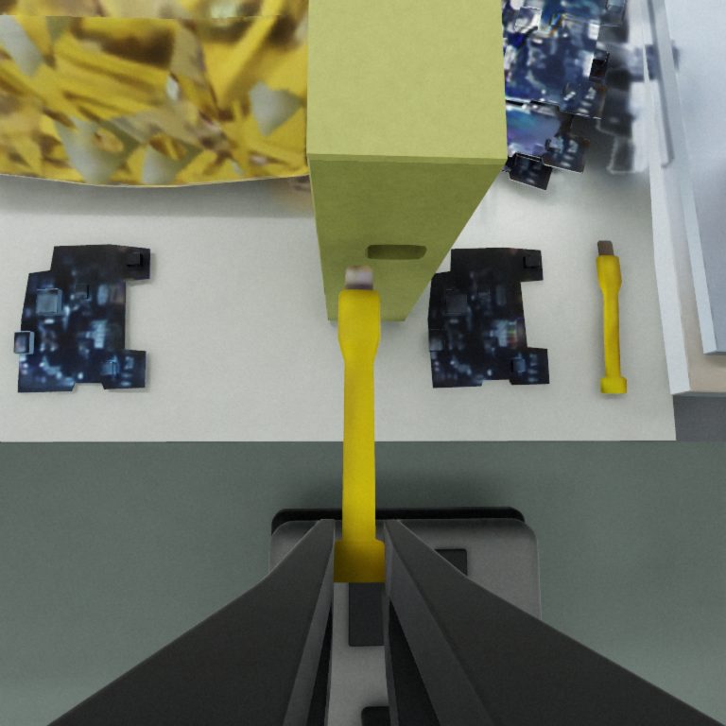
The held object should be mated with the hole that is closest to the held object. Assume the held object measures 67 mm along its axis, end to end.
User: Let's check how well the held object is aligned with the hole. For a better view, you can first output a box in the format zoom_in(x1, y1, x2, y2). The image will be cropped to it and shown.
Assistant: zoom_in(230, 180, 500, 450)
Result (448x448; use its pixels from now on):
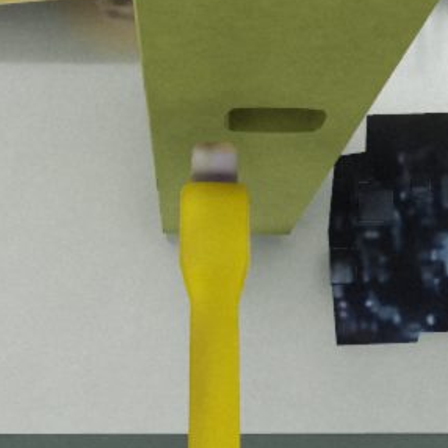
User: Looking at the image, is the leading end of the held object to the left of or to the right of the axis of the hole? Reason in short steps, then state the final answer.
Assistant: Leading end at (214, 145), hole at (274, 120)
Gap along the axis ≈ 6.2 mm
Pushed straight in, it lands at (214, 103)
Its miss has a component of 59.9 px left
Scale that way ≈ 6.81 px/mm
Offset = 59.9 / 6.81 = 8.8 mm
=> left
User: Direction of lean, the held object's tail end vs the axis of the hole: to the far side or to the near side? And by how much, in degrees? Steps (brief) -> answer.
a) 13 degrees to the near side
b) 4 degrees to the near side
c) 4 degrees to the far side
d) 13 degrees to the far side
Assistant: If it were straight, the held object would be seen about 71° from end-on
It's seen about 58° from end-on
Its tail end leans 71 - 58 = 13° to the near side, so its leading end points to the far side
=> a
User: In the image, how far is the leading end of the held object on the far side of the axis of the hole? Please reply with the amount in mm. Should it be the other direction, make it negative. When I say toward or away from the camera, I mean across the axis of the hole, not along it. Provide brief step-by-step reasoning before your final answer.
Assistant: Leading end at (214, 145), hole at (274, 120)
Gap along the axis ≈ 6.2 mm
Pushed straight in, it lands at (214, 103)
Its miss has a component of 18.0 px to the near side
Scale that way ≈ 2.52 px/mm
Offset = 18.0 / 2.52 = 7.1 mm
=> -7.1
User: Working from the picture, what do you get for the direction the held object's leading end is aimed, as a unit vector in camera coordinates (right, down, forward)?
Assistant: [0.00, -0.94, 0.35]
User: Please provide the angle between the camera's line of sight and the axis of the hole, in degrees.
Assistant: 70 degrees
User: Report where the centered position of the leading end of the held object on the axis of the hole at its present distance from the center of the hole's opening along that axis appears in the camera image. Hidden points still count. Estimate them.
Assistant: (275, 160)
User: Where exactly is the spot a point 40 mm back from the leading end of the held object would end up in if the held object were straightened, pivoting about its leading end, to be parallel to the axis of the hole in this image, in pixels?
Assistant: (214, 431)
